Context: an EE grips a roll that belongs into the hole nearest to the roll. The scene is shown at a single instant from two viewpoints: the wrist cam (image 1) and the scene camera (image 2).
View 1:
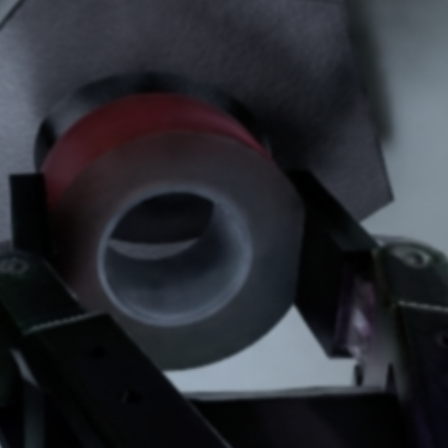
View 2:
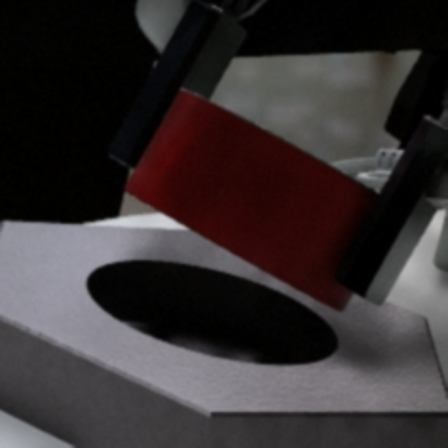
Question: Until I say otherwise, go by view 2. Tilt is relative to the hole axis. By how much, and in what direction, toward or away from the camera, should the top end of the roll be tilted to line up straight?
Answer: 17° toward the camera

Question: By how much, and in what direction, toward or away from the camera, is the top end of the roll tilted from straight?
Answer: 17° away from the camera

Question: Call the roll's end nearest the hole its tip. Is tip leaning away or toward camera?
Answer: toward

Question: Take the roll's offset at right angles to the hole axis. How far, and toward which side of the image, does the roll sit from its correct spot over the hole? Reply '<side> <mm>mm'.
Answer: right 1.0mm

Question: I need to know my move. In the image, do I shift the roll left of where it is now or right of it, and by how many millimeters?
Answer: Left of it, 1.0 mm

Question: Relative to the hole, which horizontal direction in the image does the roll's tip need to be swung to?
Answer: Right

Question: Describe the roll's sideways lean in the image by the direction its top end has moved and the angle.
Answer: Right, 15°

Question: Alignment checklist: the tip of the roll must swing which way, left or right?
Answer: right
